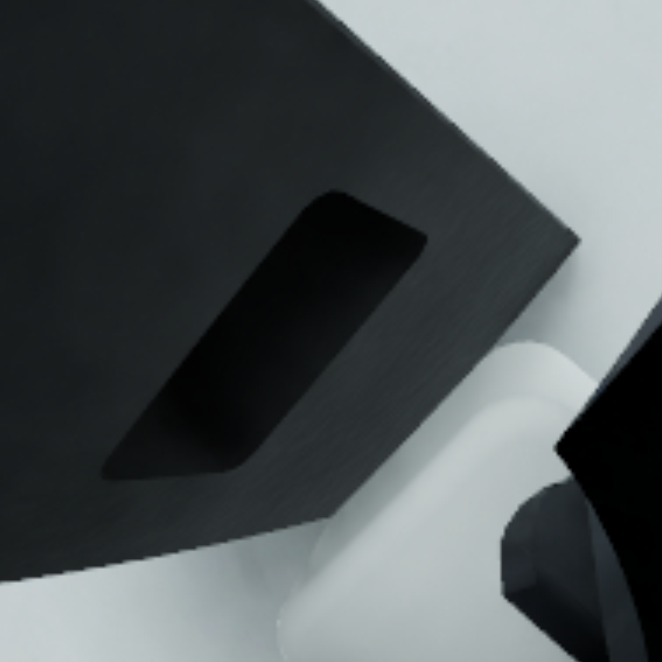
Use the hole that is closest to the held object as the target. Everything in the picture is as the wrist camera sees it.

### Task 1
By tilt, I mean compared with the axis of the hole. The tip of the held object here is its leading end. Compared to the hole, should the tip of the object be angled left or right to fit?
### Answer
Right.

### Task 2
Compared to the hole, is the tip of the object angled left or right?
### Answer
Left.

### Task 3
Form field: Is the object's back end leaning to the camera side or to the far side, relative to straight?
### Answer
The back end leans 21° to the far side.

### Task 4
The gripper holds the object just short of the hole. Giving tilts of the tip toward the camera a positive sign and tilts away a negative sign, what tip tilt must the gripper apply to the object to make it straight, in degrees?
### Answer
-21°

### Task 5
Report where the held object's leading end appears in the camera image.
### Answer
(392, 473)

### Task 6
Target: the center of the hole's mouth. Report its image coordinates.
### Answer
(272, 354)

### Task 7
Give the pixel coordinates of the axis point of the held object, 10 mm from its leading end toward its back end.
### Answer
(466, 533)

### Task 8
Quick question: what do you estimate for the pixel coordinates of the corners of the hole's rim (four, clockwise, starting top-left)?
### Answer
(324, 182), (435, 238), (239, 470), (88, 482)

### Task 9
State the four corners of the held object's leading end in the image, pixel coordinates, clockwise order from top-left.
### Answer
(506, 328), (500, 392), (258, 632), (319, 524)

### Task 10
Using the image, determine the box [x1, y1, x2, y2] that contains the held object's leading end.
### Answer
[258, 328, 506, 632]

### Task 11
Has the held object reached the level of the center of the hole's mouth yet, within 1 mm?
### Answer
no

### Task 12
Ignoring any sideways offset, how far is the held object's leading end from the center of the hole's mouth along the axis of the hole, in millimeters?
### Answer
18.5 mm

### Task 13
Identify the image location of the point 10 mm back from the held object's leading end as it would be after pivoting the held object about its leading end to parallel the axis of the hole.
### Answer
(460, 542)

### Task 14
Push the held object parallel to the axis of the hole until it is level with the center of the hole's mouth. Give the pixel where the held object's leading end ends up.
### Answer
(279, 352)
